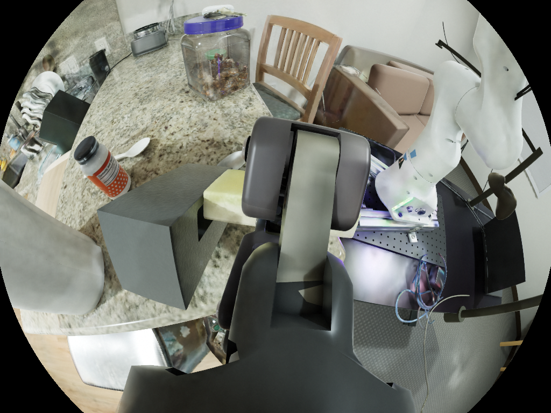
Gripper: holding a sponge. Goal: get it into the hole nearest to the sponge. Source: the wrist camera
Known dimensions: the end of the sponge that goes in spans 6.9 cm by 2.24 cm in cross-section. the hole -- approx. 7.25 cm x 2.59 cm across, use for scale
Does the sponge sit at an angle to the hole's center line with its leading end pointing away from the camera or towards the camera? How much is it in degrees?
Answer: 0°
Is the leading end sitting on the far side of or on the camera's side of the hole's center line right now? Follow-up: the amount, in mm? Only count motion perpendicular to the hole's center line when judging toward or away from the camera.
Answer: Unclear from this view: somewhere between 2 mm to the camera's side and 12 mm to the far side. I'd look again from closer, or from another side.
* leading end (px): [215, 189]
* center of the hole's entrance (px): [212, 207]
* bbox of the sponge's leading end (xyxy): [201, 168, 226, 218]
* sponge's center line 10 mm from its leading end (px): [226, 191]
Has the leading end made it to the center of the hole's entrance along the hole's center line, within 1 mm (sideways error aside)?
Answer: yes
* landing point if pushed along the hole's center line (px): [215, 189]
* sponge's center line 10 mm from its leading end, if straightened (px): [226, 191]
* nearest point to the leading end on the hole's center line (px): [213, 207]
